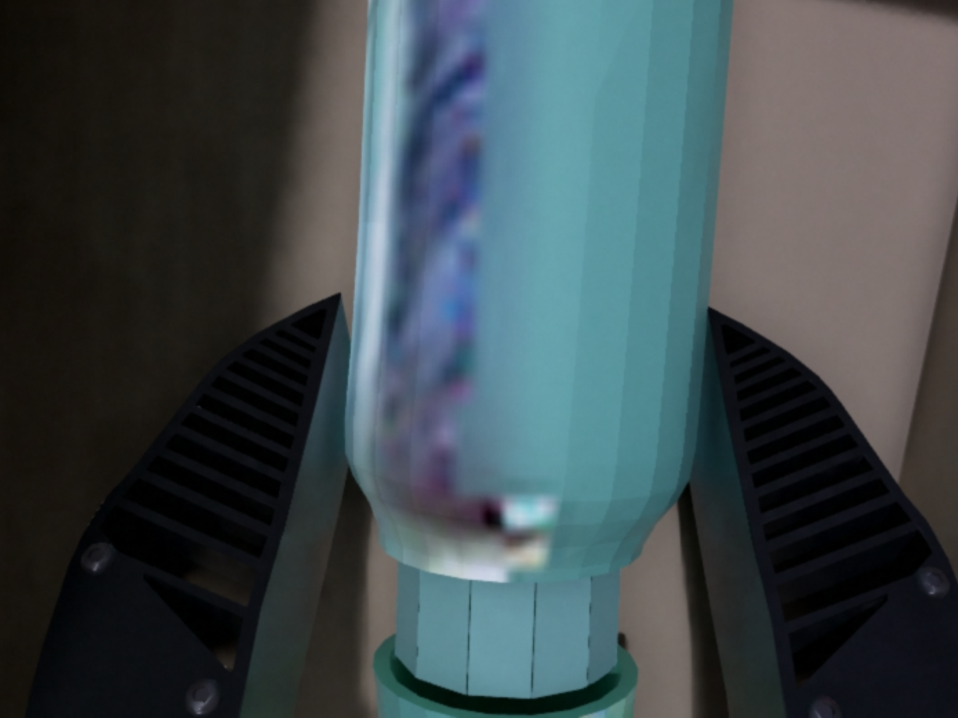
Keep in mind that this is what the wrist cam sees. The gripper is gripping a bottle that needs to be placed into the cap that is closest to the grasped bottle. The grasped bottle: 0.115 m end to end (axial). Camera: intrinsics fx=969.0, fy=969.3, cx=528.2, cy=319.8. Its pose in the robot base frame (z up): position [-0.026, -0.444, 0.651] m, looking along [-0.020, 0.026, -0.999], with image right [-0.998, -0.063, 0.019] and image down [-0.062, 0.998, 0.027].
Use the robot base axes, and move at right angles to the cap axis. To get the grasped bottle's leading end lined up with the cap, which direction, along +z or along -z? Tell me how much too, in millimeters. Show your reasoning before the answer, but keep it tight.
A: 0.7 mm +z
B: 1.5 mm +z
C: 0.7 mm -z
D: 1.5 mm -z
Move right ≈ -0.1 mm, along [-1.00, -0.01, 0.01]
Move farther from the camera ≈ -1.5 mm, along [-0.01, -0.03, -1.00]
z: -0.1 × 0.01 + -1.5 × -1.0 = 1.5 mm
=> B
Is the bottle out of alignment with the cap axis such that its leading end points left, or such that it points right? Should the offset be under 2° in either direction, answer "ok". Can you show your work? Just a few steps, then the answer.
Leading end at (507,649)
50 mm back along its center line: (519,326)
If it were straight, that would be at (522,327)
The difference has a component of 3.8 px left
At about 6.59 px/mm, that's 3.8 / 6.59 = 0.6 mm
Its back end leans asin(0.6 / 50) = 1° that way, so its leading end points right
=> ok
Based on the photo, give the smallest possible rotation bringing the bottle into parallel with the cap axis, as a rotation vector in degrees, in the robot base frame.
[0, 0, -1]
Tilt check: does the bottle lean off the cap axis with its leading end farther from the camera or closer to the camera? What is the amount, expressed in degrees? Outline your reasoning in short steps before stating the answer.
If it were straight, the bottle would be seen about 68° from end-on
It's seen about 68° from end-on
Its back end leans 68 - 68 = 0°
=> 0°
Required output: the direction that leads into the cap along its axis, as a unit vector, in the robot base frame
[-0.01, 1.00, -0.03]
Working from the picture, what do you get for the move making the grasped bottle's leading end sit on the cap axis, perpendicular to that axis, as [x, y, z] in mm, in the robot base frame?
[0.1, 0.0, 1.5]
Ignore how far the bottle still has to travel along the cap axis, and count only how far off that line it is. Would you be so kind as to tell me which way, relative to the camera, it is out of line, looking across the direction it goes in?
Away from the camera
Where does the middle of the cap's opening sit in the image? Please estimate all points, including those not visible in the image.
(505,660)
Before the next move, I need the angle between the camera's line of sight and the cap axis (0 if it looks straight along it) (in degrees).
67
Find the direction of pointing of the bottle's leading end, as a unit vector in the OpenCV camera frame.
[-0.04, 1.00, 0.06]
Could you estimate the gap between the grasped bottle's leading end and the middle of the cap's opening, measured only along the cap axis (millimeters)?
1.3
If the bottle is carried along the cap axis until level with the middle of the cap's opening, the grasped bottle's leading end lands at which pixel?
(506,656)
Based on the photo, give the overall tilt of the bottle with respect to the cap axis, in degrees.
1
